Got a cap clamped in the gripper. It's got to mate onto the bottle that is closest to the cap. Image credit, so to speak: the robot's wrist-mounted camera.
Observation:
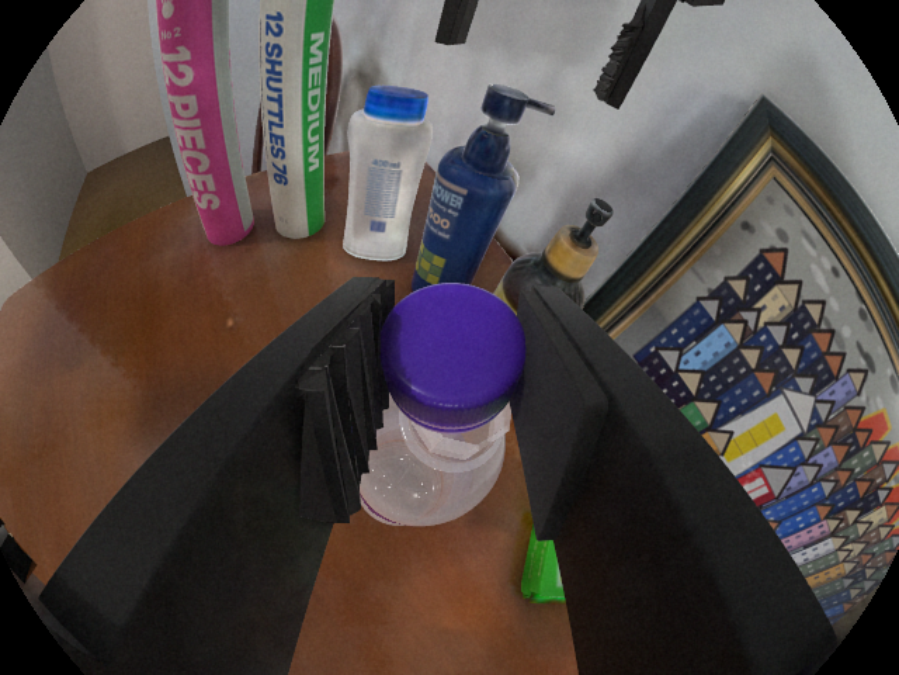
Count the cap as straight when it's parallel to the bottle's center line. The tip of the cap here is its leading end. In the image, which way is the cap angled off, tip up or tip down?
Tip down
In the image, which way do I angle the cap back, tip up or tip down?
Tip up
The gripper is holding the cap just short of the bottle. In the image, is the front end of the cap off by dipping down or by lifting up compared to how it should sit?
down
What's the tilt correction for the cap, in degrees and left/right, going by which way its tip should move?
11.4° left
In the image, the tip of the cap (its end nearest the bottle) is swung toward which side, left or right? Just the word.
right
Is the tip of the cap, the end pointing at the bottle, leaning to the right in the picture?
Yes
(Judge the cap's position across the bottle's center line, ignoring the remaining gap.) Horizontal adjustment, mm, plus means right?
5.1 mm
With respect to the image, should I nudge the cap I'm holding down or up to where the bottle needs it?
down
